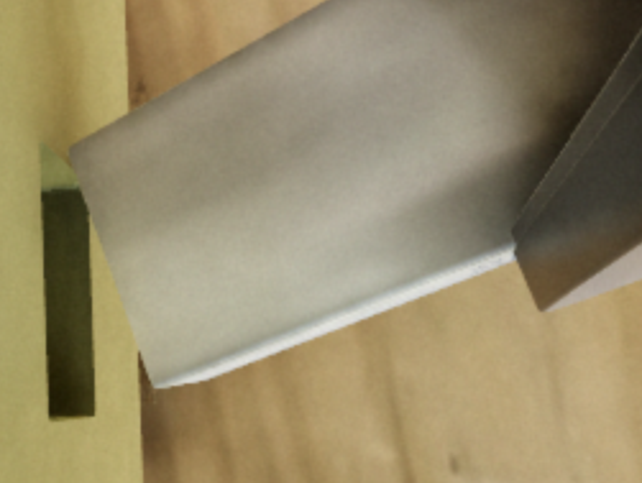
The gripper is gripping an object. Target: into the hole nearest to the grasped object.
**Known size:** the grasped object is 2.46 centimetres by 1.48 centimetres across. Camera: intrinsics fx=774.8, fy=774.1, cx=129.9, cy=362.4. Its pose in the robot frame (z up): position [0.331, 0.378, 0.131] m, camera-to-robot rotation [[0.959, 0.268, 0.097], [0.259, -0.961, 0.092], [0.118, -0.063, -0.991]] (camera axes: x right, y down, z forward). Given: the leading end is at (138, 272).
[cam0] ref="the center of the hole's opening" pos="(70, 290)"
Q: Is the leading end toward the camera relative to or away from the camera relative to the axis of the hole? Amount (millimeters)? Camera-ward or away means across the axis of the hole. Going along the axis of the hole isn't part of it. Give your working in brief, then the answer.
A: Leading end at (138, 272), hole at (70, 290)
Gap along the axis ≈ 6.8 mm
Pushed straight in, it lands at (74, 276)
Its miss has a component of 4.8 px away from the camera
Scale that way ≈ 2.79 px/mm
Offset = 4.8 / 2.79 = 1.7 mm
Final answer: Away, 1.7 mm
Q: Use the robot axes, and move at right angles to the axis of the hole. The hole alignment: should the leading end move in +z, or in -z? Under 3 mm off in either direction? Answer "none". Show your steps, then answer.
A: Move down in the image ≈ 1.4 mm, along [0.34, -0.93, -0.16]
Move away from the camera ≈ -1.7 mm, along [0.26, 0.26, -0.93]
z: 1.4 × -0.16 + -1.7 × -0.93 = 1.4 mm
Final answer: none
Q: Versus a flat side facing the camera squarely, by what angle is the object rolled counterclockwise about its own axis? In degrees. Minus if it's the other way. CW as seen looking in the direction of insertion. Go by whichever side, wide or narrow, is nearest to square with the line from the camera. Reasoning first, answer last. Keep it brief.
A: Across its leading end, its midline runs from (98, 162) to (180, 385)
Square to the camera, that would run from (86, 159) to (188, 380)
So it's rolled about 13° clockwise
Final answer: -13
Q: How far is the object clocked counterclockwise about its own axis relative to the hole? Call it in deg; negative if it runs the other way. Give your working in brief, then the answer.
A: Across its leading end, its midline runs from (98, 162) to (180, 385)
Matched to the hole, that would run from (99, 162) to (178, 385)
So it's rolled about 2° counterclockwise
Final answer: 2
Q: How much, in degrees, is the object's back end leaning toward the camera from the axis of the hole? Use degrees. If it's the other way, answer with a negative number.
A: 10
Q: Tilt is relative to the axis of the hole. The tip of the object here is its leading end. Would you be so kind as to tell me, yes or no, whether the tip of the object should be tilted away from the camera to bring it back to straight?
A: No
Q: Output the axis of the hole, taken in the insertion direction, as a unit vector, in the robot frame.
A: [-0.90, -0.28, -0.33]
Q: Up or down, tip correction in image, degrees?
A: Up 19°
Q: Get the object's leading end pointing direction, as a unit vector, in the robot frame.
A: [-0.68, -0.52, -0.52]
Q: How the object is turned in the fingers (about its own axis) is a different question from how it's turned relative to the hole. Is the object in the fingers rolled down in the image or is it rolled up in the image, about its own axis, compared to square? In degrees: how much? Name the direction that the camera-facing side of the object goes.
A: Down, 4 deg
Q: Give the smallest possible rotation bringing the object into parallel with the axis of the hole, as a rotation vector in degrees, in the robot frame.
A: [2, 14, -17]
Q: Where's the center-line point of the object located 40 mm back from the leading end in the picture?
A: (559, 74)
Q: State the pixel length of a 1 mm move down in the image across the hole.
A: 9.9
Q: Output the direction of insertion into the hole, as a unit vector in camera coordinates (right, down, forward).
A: [-0.97, 0.05, 0.22]
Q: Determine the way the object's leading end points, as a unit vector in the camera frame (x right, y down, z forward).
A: [-0.85, 0.35, 0.40]
